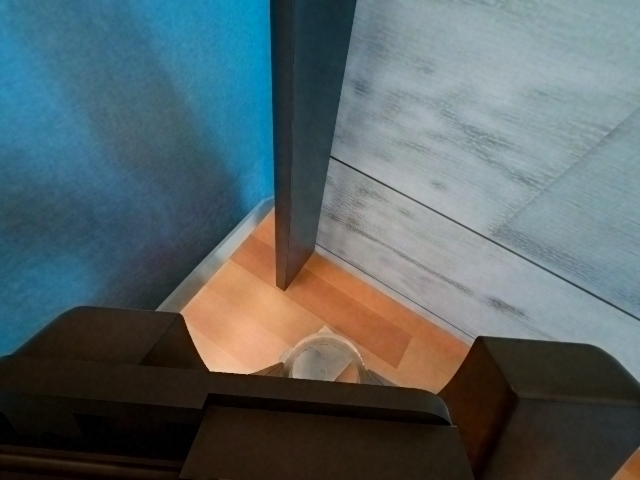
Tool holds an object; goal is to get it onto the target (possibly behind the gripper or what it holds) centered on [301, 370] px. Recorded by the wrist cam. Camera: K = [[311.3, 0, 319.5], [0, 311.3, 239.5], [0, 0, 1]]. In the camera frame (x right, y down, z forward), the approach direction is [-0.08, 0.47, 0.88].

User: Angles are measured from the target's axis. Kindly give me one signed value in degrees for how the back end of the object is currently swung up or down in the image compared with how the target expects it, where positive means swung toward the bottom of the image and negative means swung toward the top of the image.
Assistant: +20°

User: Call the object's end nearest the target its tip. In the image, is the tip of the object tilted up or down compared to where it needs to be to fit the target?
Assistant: up

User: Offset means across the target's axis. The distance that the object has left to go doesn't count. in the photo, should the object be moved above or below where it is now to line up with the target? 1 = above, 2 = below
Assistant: 1

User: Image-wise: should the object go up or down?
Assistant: Up

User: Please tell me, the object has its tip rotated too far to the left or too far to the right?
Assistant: Too far to the right.

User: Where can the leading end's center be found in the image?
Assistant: [324, 372]

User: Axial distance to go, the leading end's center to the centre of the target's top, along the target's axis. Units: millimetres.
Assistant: Can't tell exactly when looking along the axis: probably 8 to 28 mm. A side view would help.

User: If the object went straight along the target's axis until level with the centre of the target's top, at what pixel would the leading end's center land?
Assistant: [321, 376]

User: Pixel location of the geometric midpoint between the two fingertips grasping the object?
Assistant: [322, 373]

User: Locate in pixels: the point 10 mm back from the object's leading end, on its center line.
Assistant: [324, 378]

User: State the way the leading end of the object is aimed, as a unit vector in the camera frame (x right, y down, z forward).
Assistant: [0.03, 0.14, 0.99]
